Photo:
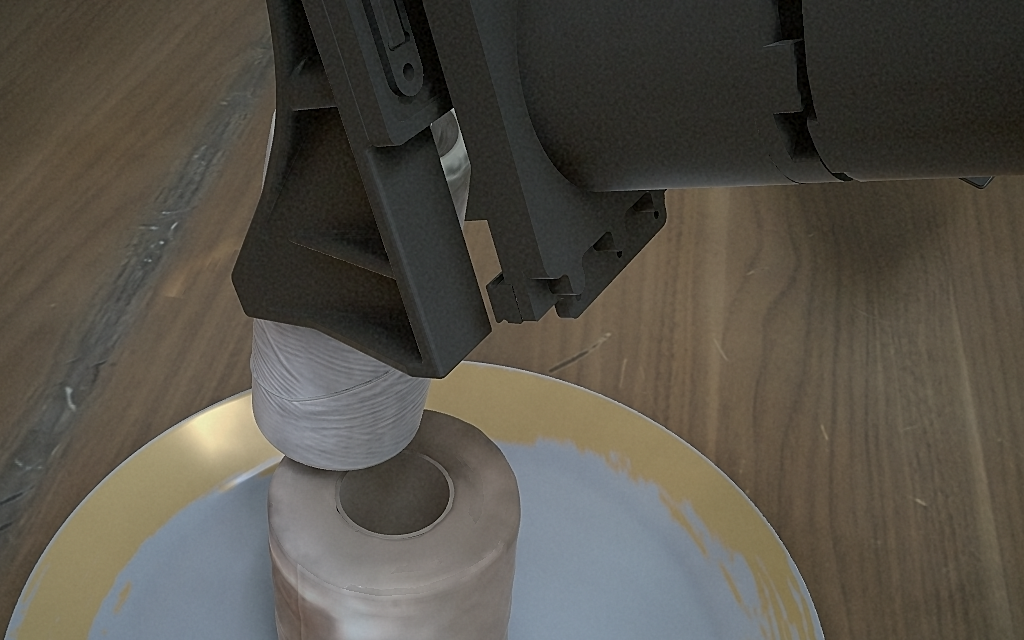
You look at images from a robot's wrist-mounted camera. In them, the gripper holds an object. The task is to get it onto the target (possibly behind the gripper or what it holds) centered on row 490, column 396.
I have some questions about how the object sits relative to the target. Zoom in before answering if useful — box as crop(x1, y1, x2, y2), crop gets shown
crop(0, 40, 600, 640)
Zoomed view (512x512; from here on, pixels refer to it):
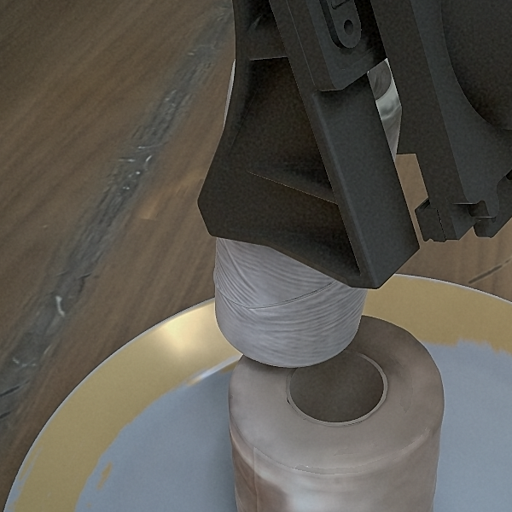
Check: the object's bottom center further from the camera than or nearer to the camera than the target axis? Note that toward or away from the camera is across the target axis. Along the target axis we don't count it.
Further
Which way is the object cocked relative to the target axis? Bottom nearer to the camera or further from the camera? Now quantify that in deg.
Further, 1 degree
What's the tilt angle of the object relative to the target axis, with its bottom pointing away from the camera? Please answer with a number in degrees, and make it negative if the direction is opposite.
1
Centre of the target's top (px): (338, 384)
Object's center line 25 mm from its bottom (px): (294, 265)
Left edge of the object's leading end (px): (217, 314)
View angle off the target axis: 42 degrees
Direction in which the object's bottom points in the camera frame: [-0.18, 0.74, 0.64]
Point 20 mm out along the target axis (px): (338, 341)
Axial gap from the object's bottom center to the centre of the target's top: 6.5 mm
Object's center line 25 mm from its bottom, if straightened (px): (285, 263)
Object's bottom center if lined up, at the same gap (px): (338, 371)
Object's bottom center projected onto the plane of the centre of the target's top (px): (287, 332)
